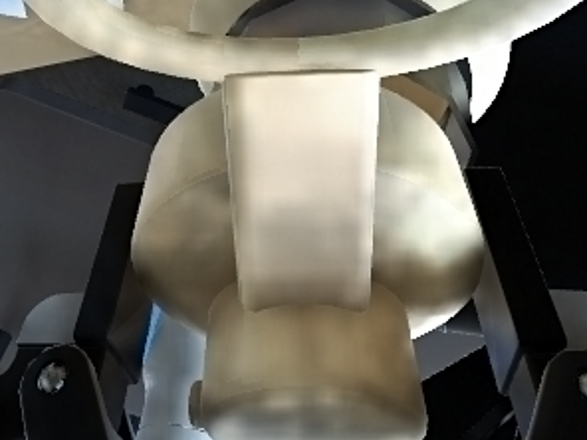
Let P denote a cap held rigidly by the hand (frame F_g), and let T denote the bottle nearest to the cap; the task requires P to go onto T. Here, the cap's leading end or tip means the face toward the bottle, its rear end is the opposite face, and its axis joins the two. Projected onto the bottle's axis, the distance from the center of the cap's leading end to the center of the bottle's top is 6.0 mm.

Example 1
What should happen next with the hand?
Tilt the cap's rear end 8° to the left, pivoting on its leading end. Shift the cap 6.7 mm to the right and 4.5 mm nearer to the camera. Then slide it straight on.

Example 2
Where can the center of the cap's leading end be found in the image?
(297, 188)

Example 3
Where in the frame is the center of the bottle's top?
(330, 160)

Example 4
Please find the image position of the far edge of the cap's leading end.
(291, 272)

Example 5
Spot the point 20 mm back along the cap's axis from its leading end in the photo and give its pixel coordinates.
(301, 263)

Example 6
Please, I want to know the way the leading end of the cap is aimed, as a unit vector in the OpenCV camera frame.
[0.08, -0.64, 0.76]

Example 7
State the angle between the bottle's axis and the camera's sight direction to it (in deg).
46

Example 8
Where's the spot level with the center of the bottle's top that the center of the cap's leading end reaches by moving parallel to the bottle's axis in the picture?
(300, 170)
